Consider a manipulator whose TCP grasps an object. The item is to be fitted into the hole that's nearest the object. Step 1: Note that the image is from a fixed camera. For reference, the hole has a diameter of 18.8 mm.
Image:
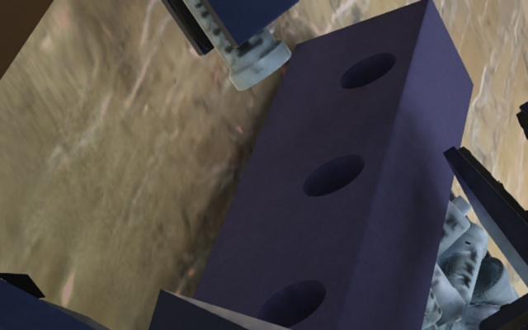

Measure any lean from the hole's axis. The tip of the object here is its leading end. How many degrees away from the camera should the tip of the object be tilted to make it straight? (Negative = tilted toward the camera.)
13.4°
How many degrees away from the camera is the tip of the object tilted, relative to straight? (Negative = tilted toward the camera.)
-13.4°
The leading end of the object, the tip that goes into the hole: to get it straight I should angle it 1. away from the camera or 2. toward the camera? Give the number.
1
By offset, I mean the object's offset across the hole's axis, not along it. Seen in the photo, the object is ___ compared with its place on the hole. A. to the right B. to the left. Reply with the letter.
B
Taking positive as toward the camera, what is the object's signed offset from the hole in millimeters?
-7.1 mm
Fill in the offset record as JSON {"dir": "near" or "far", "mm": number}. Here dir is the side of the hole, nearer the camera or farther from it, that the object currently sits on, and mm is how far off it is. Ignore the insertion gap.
{"dir": "far", "mm": 7.1}
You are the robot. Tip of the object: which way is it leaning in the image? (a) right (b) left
a
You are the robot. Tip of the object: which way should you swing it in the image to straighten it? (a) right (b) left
b
